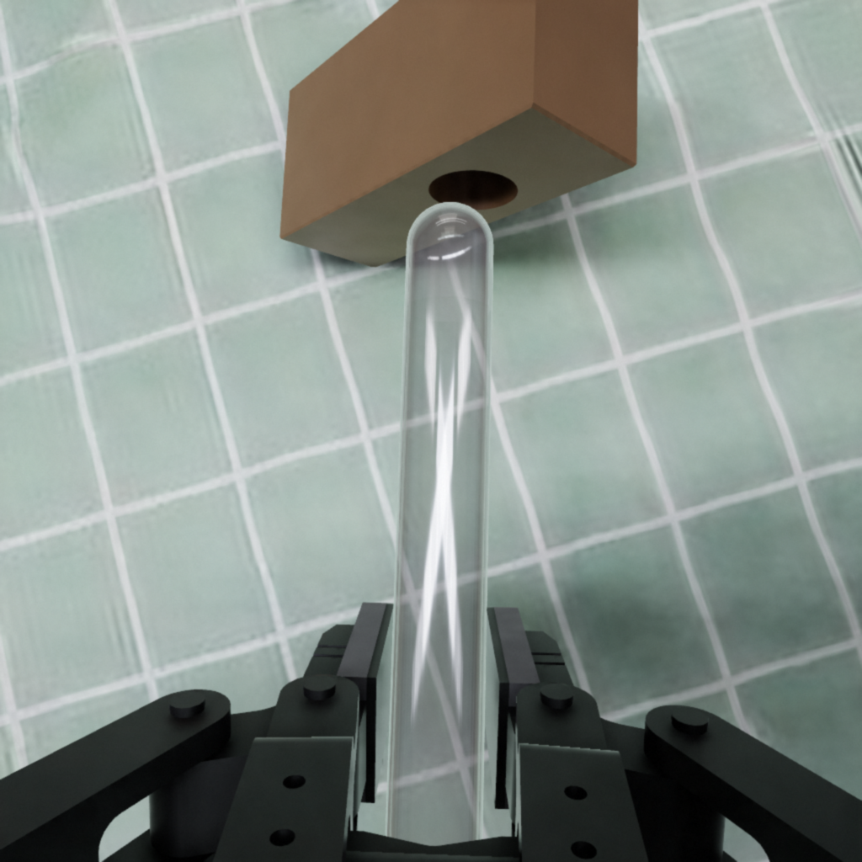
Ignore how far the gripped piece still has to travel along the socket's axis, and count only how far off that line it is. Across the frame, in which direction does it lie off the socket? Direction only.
left
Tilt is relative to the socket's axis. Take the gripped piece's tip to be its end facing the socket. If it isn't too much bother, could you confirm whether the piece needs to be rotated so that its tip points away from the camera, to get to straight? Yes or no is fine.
No
